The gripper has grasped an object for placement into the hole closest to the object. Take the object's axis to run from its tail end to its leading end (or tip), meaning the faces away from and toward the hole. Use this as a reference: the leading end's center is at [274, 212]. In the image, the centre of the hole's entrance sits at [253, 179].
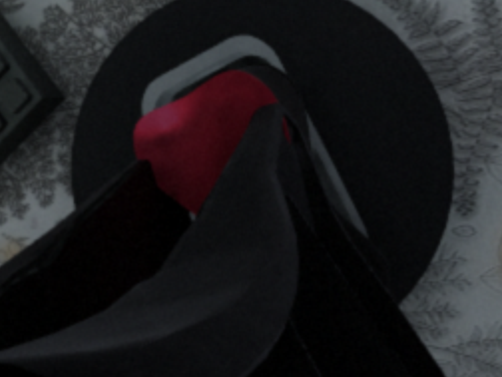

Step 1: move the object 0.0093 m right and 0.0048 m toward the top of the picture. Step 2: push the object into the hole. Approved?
Not yet. That move goes the wrong way. Swing the object's tail end 3° right and 5° toward the top of the picture, pivoting on its leading end. Shift the object 0.0093 m left and 0.0048 m toward the top of the picture. Then guide it straight in.
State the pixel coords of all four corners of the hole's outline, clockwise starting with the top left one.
[142, 102], [258, 39], [368, 254], [247, 309]
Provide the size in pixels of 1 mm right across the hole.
3.1
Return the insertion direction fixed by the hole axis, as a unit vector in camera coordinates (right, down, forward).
[0.22, 0.07, 0.97]
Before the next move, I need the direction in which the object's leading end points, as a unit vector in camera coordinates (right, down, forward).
[0.26, -0.02, 0.97]
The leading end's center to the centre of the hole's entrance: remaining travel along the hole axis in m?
Hard to tell from nearly end-on: probably 0.0220 to 0.0410 m. A look from the side would help.
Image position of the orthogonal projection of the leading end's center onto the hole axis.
[239, 194]
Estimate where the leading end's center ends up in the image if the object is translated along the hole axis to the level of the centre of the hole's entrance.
[282, 194]
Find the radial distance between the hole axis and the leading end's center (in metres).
0.0104
